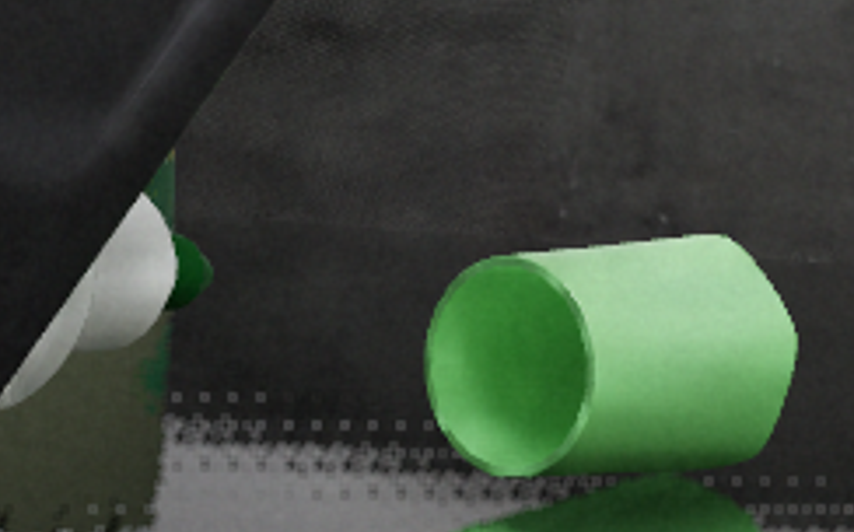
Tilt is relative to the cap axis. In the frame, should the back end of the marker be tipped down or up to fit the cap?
down

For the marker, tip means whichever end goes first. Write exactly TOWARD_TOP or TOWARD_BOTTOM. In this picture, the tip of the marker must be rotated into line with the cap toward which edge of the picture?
TOWARD_TOP

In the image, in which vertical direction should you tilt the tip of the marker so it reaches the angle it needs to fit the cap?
Up

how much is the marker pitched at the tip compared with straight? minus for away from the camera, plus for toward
-12.6°

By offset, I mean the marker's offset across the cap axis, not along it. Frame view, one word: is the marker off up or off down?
up

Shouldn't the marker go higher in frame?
No

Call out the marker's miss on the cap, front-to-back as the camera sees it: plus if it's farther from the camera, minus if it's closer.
-3 mm
